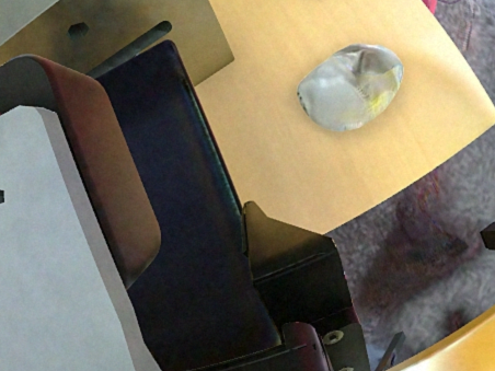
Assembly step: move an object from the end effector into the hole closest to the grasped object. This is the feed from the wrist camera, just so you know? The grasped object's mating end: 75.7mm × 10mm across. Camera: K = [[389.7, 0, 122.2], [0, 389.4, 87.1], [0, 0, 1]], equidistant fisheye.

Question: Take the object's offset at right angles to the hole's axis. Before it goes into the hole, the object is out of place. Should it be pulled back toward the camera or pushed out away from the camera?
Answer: Pulled back
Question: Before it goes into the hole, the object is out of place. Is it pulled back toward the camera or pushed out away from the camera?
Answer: Pushed out
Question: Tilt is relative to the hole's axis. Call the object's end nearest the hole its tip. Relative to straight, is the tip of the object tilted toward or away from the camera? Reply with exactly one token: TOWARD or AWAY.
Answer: AWAY
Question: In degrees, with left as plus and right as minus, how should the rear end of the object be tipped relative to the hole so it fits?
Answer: -9°
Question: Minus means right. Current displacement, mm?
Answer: 2 mm
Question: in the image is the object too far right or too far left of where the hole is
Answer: too far left
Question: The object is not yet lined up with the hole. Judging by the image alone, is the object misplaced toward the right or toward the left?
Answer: Toward the left
